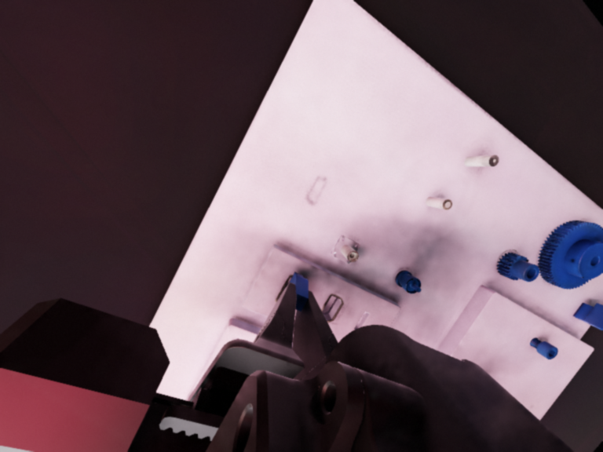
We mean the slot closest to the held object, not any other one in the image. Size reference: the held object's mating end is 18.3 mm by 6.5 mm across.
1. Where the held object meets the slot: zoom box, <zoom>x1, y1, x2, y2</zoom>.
<zoom>230, 220, 330, 320</zoom>
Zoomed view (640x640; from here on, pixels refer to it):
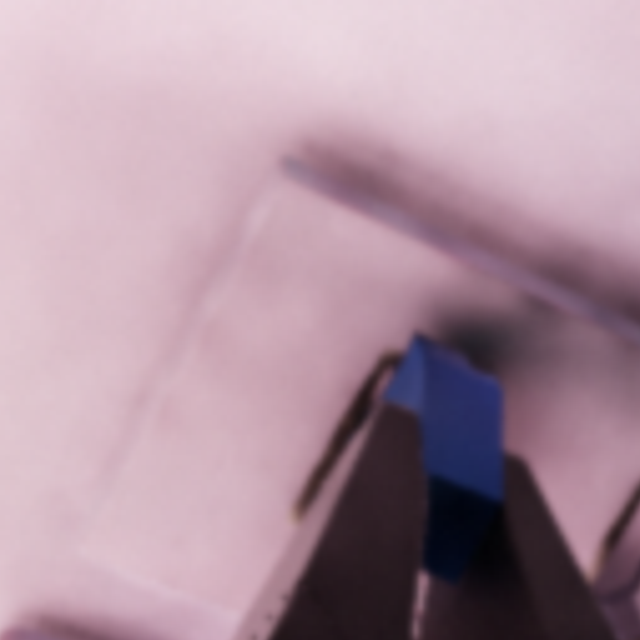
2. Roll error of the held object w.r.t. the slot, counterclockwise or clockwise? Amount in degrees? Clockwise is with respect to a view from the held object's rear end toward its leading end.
Counterclockwise, 1°
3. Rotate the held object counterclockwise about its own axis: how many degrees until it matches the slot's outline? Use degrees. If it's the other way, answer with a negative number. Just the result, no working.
-1
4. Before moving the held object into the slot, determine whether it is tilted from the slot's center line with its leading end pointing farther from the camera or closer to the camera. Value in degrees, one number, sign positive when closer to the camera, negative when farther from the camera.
-1
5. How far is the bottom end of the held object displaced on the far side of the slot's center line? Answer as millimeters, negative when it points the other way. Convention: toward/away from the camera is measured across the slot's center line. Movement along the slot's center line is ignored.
-4
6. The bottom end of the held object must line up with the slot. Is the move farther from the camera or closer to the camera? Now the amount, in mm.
Farther, 4 mm
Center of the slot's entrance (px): (381, 452)
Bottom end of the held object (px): (402, 411)
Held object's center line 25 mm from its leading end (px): (438, 521)
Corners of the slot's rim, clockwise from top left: (391, 360), (459, 390), (371, 542), (303, 513)
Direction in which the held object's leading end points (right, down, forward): [-0.17, -0.20, 0.96]
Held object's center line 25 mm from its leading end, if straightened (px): (437, 524)
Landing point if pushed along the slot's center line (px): (402, 408)
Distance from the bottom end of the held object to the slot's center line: 6 mm
